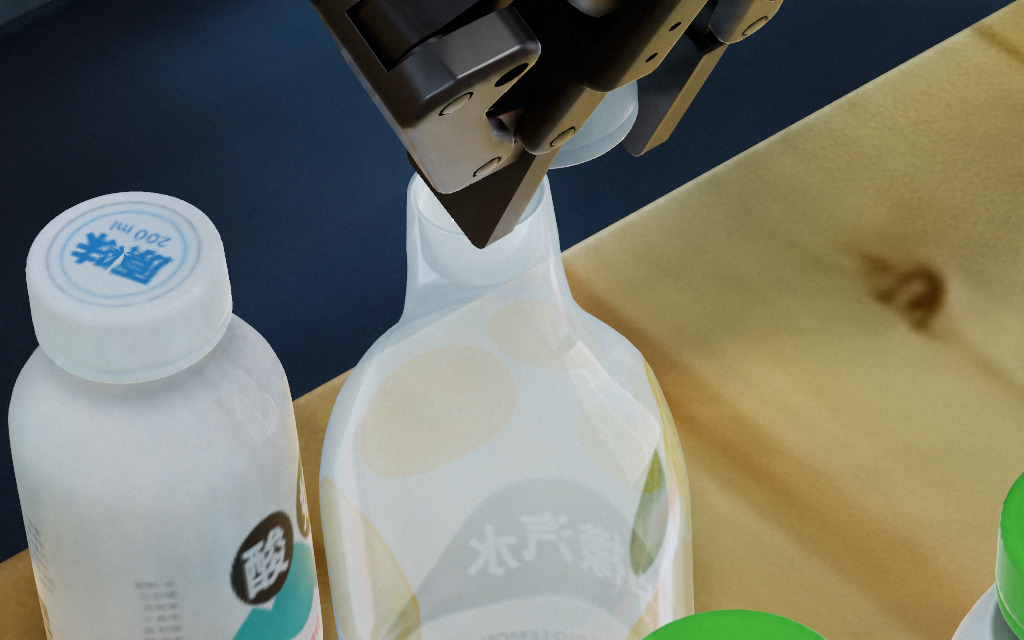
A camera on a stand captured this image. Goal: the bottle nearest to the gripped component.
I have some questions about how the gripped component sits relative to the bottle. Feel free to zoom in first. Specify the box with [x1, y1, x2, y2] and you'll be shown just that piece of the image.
[390, 0, 870, 480]
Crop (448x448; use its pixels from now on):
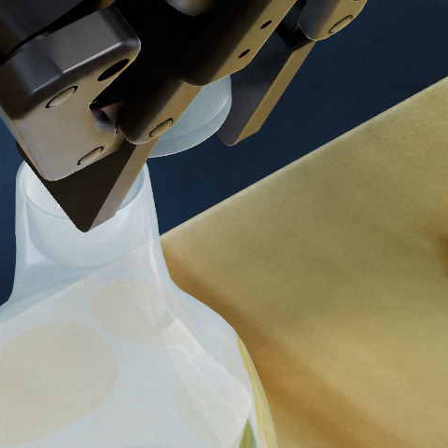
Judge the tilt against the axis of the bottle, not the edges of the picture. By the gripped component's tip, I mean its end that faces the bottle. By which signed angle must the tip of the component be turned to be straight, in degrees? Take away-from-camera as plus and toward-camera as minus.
+2°
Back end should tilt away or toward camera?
toward
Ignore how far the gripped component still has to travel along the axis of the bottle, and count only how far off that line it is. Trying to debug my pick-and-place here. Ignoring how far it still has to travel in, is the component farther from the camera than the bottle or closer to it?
Closer
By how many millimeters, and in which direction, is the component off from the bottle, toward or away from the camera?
0.9 mm toward the camera
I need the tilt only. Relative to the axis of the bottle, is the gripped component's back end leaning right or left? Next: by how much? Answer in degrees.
left, 2°
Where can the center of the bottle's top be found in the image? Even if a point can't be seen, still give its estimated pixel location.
[82, 178]
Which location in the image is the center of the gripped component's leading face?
[148, 105]
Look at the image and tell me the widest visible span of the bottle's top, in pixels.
133 px
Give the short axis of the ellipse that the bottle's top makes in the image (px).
88 px
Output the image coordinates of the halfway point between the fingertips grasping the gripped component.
[134, 134]
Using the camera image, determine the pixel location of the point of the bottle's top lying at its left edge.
[14, 183]
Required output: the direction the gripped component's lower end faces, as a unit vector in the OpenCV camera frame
[0.09, 0.75, 0.66]
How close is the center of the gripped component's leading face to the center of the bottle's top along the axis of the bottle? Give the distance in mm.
16.9 mm
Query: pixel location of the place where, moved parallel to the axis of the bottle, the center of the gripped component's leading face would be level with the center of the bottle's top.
[153, 175]
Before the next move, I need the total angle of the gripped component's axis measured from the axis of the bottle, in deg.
2°
